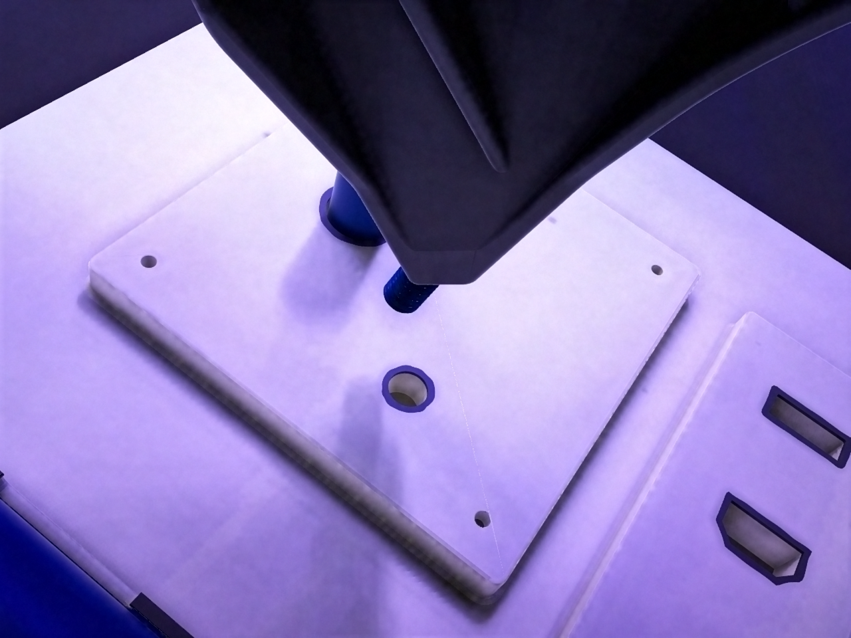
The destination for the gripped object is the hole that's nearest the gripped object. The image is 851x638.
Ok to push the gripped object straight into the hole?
No. Swing the gripped object's rear end 13° left, pivoting on its bottom. Move the gripped object 9 mm right and 7 mm towards the camera. Then guide it straight in.
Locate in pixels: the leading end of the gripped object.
(401, 296)
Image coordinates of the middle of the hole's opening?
(408, 388)
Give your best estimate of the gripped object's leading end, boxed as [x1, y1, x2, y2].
[383, 279, 419, 314]
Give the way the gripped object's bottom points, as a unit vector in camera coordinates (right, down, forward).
[-0.45, 0.47, 0.76]
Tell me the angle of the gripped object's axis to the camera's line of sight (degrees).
40°
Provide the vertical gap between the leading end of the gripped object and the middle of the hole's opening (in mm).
19 mm
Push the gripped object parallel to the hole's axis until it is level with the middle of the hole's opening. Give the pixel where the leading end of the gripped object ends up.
(382, 346)
